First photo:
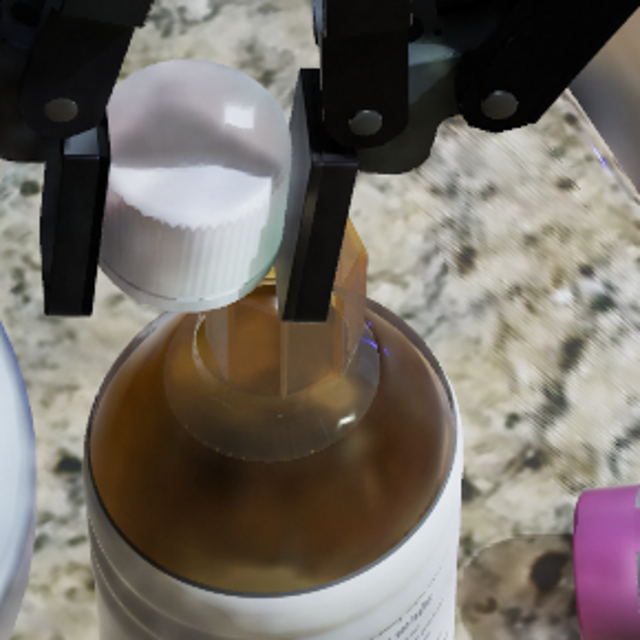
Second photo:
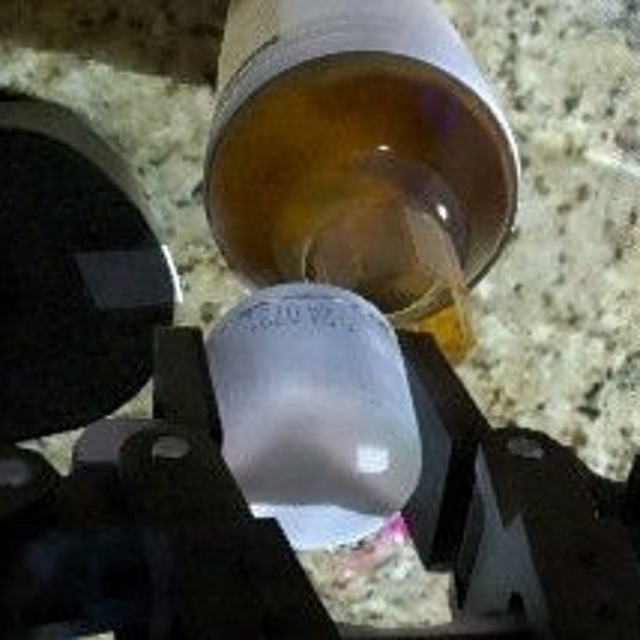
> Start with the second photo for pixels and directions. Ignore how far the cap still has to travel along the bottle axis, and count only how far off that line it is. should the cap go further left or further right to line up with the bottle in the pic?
further right
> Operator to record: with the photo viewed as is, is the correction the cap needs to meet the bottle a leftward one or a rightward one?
Rightward
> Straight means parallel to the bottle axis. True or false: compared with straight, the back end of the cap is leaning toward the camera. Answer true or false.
false
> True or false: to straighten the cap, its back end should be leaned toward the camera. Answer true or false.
true
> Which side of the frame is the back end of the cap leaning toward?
Right
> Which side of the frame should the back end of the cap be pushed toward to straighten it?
Left
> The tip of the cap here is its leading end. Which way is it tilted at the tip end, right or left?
left
